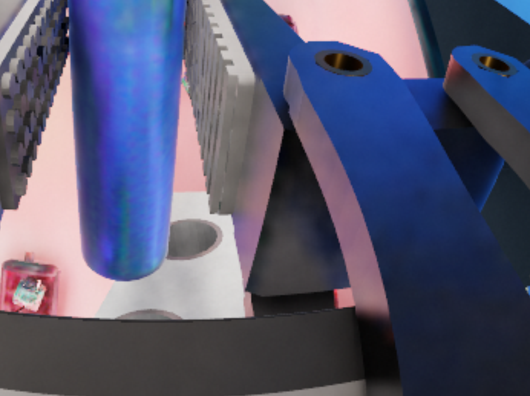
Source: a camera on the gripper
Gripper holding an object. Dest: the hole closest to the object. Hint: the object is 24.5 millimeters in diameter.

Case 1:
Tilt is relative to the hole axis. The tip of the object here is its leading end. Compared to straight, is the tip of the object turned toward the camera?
No
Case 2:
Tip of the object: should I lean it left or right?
Right.
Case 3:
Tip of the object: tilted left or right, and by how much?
Left by 8°
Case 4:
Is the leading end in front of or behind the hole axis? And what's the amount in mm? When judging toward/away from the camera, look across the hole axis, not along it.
Behind, 3.4 mm
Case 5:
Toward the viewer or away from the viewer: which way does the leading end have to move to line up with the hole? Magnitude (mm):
Toward, 3.4 mm
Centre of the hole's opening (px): (142, 340)
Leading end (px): (124, 253)
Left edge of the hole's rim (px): (101, 348)
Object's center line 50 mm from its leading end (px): (125, 105)
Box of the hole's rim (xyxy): [101, 313, 184, 370]
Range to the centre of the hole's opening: 16.3 cm
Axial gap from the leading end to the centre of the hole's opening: 33.7 mm
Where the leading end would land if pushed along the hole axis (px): (141, 333)
